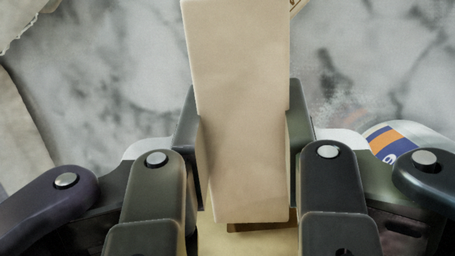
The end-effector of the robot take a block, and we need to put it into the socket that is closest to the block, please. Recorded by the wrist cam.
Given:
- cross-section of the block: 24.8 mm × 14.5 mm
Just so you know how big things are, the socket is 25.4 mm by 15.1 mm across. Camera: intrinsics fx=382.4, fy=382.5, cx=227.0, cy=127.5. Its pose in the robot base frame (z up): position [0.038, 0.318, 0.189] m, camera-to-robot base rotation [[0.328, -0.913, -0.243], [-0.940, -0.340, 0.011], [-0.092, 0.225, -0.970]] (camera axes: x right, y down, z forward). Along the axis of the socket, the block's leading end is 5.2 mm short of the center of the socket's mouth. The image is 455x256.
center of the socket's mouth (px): (261, 212)
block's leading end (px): (251, 207)
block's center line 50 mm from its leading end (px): (241, 80)
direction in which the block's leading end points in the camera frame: [0.09, 0.82, 0.57]
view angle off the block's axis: 43 deg
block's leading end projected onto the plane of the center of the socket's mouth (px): (253, 217)
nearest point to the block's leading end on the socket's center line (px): (260, 203)
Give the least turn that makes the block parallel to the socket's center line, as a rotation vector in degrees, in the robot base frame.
[1, -6, 4]
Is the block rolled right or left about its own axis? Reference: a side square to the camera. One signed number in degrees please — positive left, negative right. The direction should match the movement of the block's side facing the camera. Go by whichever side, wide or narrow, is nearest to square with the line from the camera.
3
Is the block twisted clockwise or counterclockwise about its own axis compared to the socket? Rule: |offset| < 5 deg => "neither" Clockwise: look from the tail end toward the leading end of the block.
neither
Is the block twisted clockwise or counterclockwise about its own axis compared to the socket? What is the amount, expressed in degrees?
clockwise, 1 deg
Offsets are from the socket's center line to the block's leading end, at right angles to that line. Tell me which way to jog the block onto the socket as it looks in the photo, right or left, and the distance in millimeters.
Right, 3.4 millimeters
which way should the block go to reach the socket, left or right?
right
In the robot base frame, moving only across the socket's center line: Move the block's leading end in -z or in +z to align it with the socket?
-z
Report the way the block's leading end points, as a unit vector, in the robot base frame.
[-0.86, -0.36, -0.37]
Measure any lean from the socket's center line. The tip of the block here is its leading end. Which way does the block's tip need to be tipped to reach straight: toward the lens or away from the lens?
Away from the lens, by 5°.
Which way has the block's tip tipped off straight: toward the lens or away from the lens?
Toward the lens, by 5°.
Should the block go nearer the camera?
No
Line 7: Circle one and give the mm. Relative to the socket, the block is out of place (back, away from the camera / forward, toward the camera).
Forward, toward the camera, 1.3 mm
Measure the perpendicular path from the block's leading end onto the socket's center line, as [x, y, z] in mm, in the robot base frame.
[2.2, -2.5, -1.5]
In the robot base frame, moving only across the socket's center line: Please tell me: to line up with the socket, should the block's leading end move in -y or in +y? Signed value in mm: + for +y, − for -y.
-2.5
